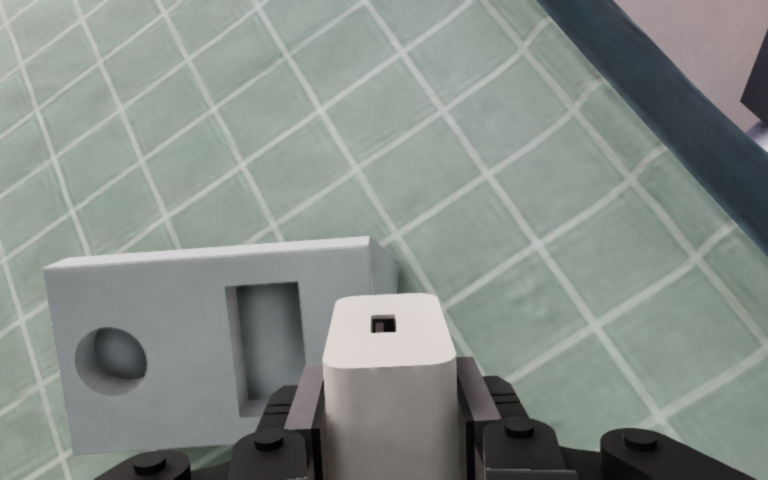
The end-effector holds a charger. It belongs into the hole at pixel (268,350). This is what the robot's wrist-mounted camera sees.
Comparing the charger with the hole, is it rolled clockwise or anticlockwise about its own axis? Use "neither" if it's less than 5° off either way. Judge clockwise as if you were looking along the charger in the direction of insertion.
neither

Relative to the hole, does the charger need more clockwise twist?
No.

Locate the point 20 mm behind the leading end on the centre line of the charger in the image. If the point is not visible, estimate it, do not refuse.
[391, 417]

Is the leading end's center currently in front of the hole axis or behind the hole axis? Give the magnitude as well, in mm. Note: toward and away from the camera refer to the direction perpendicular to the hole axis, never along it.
23 mm in front

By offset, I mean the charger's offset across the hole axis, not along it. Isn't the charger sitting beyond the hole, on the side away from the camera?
No

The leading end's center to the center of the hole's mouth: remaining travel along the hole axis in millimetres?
62 mm

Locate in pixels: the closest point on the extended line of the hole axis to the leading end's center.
[228, 427]

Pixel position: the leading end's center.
[390, 384]

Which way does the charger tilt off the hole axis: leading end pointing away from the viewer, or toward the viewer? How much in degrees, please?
0.6° toward

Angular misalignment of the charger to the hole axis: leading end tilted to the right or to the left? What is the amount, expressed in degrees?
0.8° left

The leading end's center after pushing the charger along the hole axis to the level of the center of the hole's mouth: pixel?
[388, 317]

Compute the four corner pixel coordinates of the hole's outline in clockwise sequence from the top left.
[224, 286], [297, 281], [310, 413], [239, 418]
